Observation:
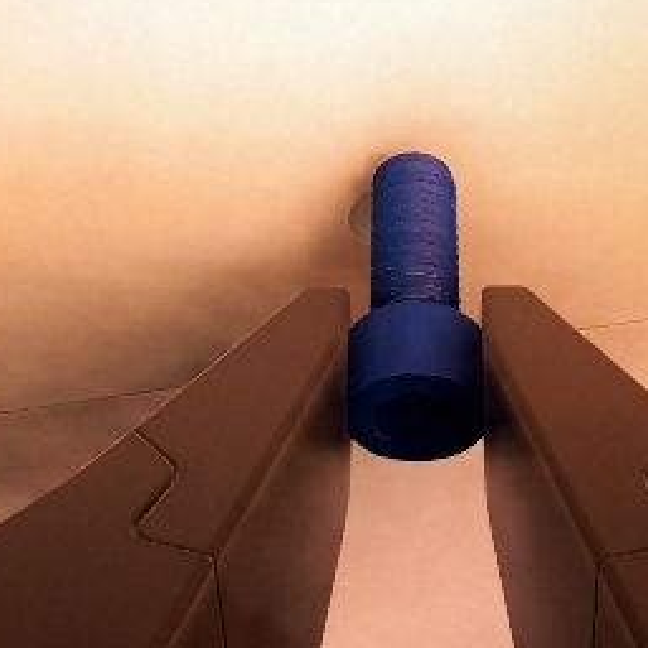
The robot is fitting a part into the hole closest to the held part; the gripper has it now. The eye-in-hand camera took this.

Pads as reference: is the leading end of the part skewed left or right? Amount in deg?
0.5 degrees left
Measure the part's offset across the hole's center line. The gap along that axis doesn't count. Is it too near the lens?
Yes
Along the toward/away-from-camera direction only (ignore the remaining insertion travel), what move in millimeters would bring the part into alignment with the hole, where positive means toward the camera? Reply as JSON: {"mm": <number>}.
{"mm": -6.7}
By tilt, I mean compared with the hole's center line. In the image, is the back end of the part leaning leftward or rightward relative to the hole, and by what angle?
Leftward, 9.6°
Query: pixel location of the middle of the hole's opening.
(393, 216)
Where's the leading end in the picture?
(413, 182)
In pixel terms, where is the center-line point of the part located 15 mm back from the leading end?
(414, 299)
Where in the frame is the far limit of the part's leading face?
(420, 211)
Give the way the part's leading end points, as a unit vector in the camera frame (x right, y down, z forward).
[0.07, -0.71, 0.70]
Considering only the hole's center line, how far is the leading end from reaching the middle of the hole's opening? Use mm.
2.7 mm
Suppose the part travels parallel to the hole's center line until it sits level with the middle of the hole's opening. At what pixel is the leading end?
(408, 163)
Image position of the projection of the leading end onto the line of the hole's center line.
(397, 234)
